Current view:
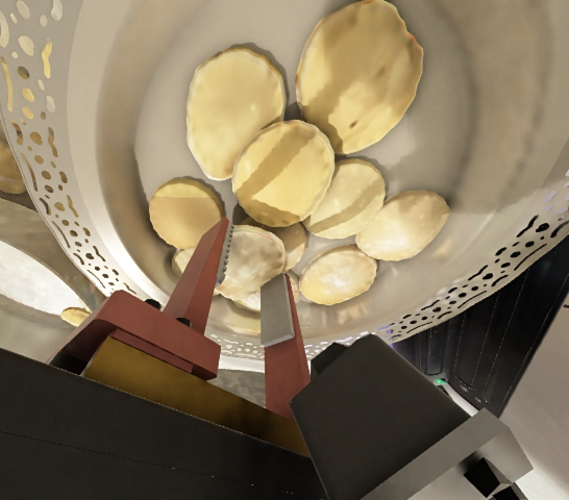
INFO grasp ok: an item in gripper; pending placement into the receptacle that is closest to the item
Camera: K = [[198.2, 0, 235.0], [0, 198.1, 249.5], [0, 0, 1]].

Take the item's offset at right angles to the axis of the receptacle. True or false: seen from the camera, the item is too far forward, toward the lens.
False
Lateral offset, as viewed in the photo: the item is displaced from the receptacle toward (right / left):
Left
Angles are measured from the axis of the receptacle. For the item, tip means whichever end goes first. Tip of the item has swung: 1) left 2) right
1
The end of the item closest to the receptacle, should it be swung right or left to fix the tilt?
It should be swung right.
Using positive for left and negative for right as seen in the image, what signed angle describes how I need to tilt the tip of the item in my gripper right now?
-5.0°
